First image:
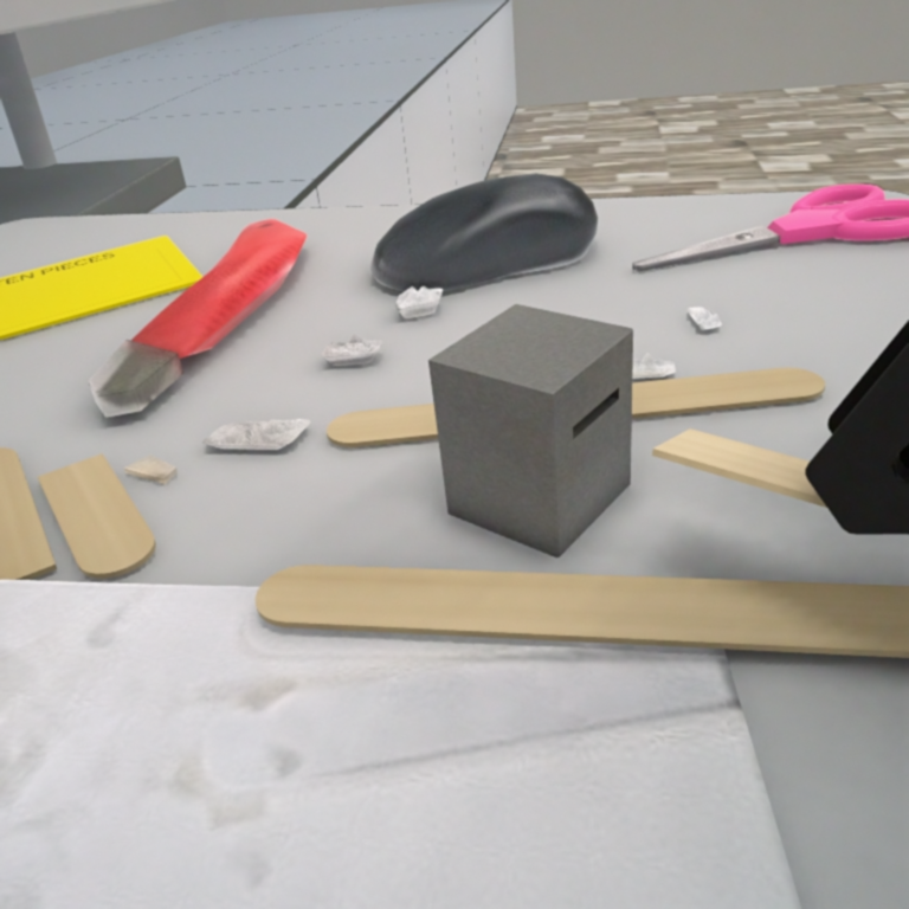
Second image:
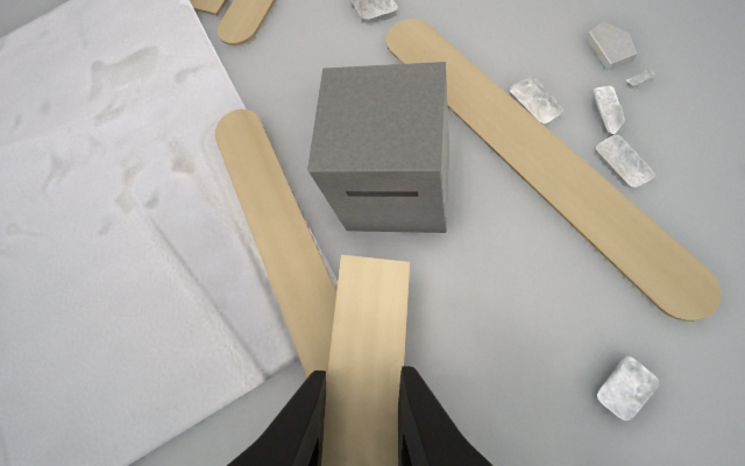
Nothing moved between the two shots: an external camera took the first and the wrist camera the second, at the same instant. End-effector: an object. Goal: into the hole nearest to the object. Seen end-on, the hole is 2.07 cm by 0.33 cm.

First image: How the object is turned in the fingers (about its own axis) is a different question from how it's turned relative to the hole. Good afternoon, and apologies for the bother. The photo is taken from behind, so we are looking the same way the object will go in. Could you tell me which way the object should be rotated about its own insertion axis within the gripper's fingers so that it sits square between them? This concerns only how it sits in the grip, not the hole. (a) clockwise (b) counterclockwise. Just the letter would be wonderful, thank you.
b
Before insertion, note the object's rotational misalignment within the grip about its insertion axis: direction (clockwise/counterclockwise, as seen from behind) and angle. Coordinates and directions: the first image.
Clockwise, 4°
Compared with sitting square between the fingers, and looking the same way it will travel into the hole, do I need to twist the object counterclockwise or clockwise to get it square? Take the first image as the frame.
counterclockwise
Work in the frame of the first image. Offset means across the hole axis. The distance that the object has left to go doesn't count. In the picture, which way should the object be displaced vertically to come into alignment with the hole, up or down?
Up
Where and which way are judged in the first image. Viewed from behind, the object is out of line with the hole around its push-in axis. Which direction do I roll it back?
Counterclockwise
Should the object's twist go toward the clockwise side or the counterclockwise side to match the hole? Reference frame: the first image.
counterclockwise
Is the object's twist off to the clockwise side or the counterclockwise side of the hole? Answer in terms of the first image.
clockwise
